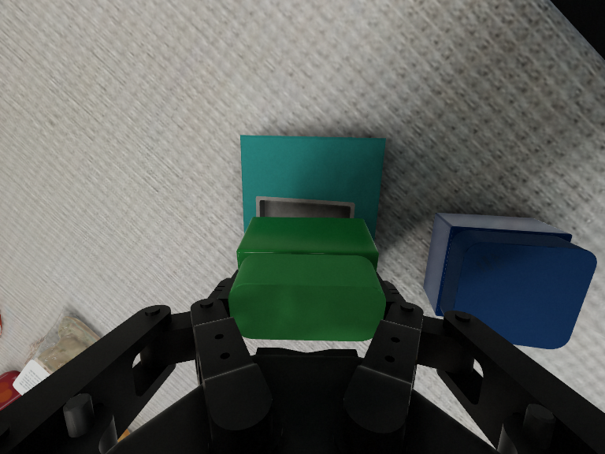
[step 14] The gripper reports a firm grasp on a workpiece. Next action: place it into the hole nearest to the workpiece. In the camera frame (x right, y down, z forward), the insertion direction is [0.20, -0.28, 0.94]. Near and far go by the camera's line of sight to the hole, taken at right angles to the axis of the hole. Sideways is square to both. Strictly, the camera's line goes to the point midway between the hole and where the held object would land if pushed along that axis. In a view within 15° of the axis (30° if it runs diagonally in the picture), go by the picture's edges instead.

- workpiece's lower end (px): [306, 265]
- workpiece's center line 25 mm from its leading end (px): [306, 291]
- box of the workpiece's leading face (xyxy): [251, 216, 364, 306]
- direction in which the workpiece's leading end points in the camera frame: [0.02, -0.42, 0.91]
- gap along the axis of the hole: 32 mm
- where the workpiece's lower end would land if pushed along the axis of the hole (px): [315, 247]

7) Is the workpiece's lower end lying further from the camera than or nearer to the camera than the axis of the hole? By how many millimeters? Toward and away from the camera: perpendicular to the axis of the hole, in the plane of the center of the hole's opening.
nearer, 4 mm

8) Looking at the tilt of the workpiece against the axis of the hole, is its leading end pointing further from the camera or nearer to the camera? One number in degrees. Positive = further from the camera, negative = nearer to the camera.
-3.3

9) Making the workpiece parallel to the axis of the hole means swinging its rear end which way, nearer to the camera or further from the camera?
nearer
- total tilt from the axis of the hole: 13.4°
